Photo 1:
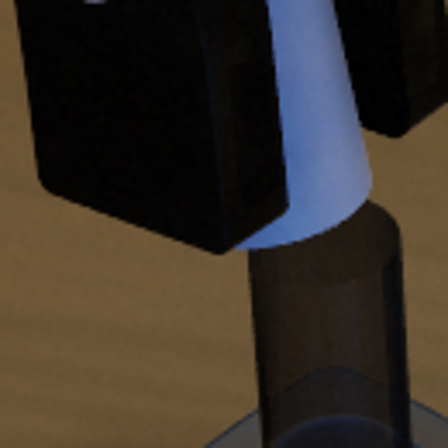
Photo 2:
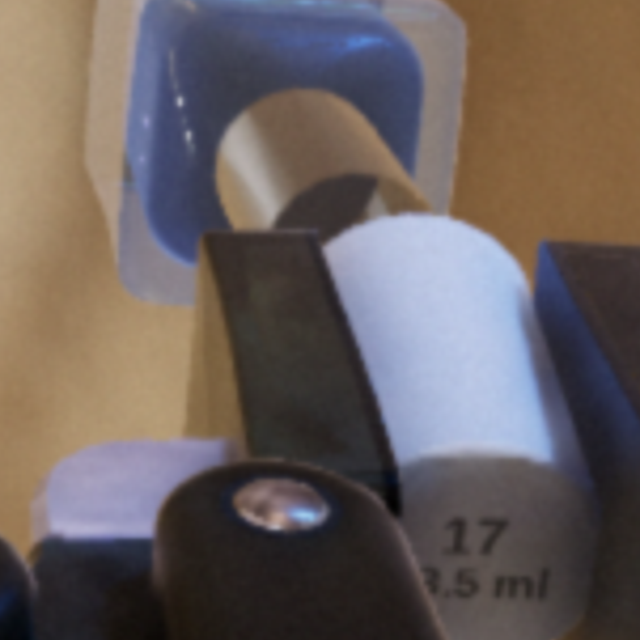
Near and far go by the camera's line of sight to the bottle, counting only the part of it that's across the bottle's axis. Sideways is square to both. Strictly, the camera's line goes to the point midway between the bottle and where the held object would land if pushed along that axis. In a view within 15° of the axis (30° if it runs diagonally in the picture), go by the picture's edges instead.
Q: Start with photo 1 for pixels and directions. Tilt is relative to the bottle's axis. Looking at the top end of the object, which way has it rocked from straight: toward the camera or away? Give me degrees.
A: Away from the camera, 10°
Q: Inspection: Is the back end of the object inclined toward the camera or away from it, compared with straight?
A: The back end is inclined 10° away from the camera.
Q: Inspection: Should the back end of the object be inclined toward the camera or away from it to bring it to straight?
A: The back end should be inclined 10° toward the camera.
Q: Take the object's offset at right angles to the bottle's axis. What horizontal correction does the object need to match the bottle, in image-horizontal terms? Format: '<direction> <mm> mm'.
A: right 4.0 mm
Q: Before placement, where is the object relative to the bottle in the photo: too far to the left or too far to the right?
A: It's too far to the left.
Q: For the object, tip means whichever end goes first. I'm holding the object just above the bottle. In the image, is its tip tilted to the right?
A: Yes
